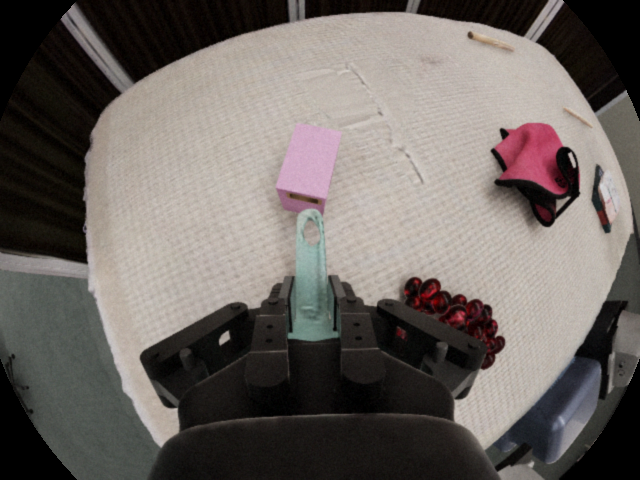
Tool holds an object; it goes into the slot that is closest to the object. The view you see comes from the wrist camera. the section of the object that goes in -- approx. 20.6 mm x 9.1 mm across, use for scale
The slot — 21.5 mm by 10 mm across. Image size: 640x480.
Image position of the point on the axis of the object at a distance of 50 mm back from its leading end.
(311, 280)
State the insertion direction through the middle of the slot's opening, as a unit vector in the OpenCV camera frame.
[0.22, -0.96, 0.17]
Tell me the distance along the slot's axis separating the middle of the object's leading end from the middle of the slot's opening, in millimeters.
8.3 mm
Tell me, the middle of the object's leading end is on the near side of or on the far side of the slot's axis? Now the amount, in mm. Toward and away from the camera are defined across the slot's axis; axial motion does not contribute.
Unclear from this view: somewhere between 11.0 mm to the near side and 1.0 mm to the near side. I'd look again from closer, or from another side.
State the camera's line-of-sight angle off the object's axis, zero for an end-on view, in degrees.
74 degrees
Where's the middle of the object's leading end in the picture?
(310, 209)
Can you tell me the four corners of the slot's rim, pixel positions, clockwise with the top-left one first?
(289, 193), (318, 199), (317, 204), (290, 197)
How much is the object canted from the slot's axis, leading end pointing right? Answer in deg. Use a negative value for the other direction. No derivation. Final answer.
-15
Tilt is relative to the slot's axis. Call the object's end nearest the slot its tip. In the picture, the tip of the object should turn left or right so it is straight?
right
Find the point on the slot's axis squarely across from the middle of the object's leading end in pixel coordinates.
(301, 209)
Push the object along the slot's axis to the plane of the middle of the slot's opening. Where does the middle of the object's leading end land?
(312, 199)
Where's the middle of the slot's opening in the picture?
(304, 198)
